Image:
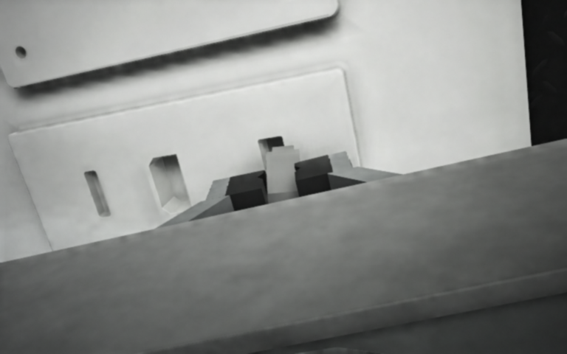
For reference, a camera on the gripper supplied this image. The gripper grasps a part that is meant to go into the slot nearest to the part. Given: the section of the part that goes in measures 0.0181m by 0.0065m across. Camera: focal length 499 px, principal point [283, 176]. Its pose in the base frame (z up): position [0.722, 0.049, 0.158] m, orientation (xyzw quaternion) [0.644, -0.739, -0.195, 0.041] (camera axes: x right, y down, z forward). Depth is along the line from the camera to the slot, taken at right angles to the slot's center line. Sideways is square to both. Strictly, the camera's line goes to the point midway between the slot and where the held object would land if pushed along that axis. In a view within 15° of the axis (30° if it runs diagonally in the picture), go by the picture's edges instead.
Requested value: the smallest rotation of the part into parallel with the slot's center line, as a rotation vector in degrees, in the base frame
[-11, 2, 0]
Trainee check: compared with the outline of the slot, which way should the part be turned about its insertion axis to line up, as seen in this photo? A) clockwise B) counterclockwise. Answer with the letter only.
B
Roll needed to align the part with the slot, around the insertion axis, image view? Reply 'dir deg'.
ccw 7
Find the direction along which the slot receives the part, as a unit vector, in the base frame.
[0.00, 0.00, -1.00]
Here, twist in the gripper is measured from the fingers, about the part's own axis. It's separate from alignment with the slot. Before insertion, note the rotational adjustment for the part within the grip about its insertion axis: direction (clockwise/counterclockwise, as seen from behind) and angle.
Counterclockwise, 8°
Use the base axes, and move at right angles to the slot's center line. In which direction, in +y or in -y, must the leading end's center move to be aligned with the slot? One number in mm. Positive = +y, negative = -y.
3.4
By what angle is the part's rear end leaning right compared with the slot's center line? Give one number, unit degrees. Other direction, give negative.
10
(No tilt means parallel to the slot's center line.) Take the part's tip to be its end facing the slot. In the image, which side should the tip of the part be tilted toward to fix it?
Right
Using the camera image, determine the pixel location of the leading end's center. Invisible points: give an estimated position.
[285, 174]
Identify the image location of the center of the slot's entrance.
[276, 169]
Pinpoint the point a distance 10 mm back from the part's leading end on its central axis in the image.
[286, 186]
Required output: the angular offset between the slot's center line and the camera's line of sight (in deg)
23
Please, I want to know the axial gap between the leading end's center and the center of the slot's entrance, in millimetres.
3.3
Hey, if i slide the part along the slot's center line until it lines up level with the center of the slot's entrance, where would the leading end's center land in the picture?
[287, 170]
